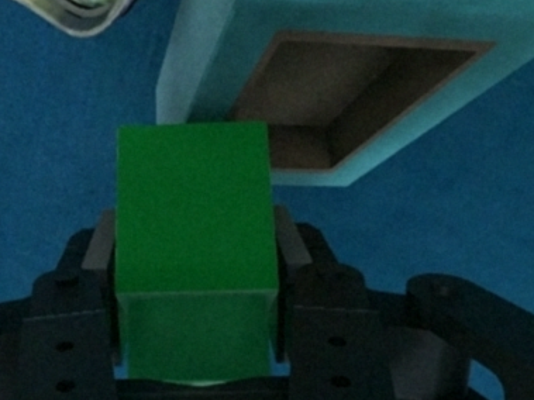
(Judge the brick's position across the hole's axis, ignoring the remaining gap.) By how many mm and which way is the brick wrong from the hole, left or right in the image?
28.0 mm left
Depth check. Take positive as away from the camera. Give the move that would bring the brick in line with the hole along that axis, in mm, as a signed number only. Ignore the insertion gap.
-21.1
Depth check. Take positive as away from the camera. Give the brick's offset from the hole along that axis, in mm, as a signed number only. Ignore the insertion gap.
+21.1
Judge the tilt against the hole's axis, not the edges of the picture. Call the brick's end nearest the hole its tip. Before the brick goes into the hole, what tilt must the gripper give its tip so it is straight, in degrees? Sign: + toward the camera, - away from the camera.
+6°
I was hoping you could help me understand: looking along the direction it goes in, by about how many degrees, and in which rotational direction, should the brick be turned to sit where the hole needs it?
10° clockwise
